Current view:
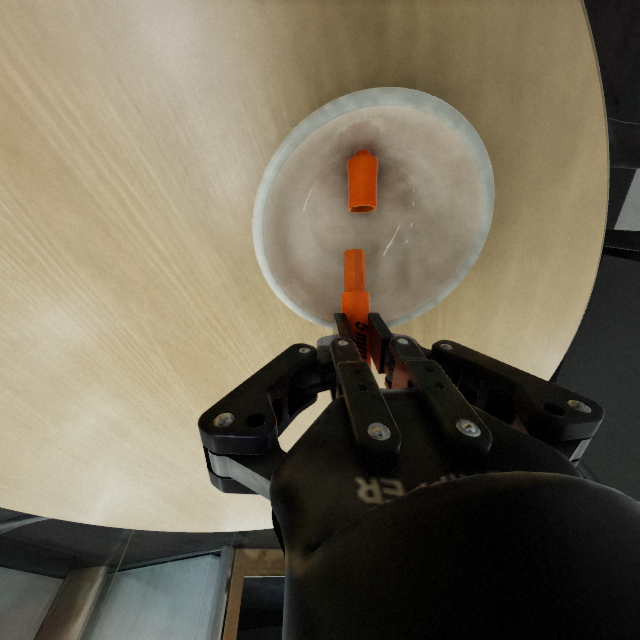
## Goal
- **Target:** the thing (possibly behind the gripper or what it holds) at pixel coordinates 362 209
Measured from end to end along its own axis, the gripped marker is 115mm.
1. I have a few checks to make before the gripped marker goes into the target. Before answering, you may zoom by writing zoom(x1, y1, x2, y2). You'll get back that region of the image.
zoom(280, 180, 430, 330)
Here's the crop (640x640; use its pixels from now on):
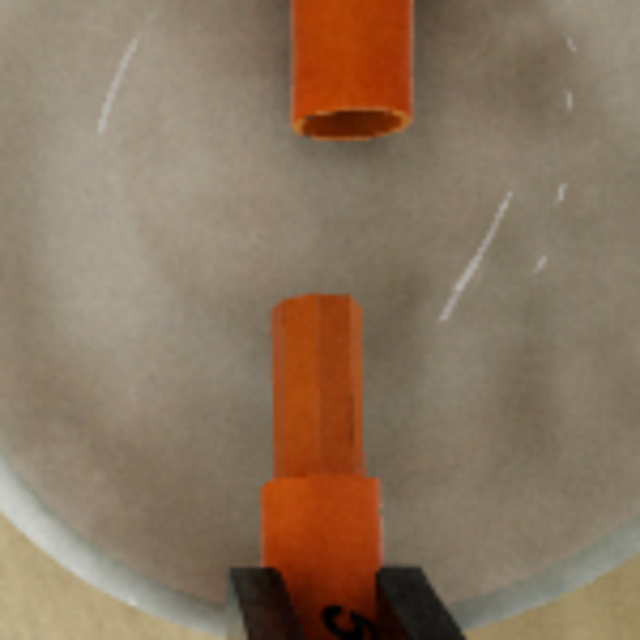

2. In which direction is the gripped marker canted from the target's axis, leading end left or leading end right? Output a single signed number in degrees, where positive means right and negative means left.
-1

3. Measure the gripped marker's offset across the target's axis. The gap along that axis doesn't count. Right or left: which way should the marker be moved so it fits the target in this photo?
right

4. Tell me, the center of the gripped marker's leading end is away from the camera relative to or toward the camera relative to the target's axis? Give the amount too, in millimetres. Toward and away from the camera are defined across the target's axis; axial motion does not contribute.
Unclear from this view: somewhere between 2 mm toward and 8 mm away. I'd look again from closer, or from another side.

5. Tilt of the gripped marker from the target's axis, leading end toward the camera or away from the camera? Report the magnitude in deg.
11° away

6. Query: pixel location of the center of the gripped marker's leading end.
(315, 307)

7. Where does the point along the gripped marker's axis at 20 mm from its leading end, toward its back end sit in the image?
(318, 438)

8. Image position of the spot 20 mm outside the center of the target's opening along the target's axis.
(351, 265)

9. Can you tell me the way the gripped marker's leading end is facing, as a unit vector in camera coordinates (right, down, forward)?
[-0.01, -1.00, 0.07]

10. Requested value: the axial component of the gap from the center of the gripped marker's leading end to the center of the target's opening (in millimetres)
26

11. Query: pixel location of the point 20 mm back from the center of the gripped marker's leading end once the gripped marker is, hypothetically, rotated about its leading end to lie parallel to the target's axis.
(315, 441)

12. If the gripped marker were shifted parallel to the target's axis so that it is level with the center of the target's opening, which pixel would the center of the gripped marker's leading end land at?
(315, 131)
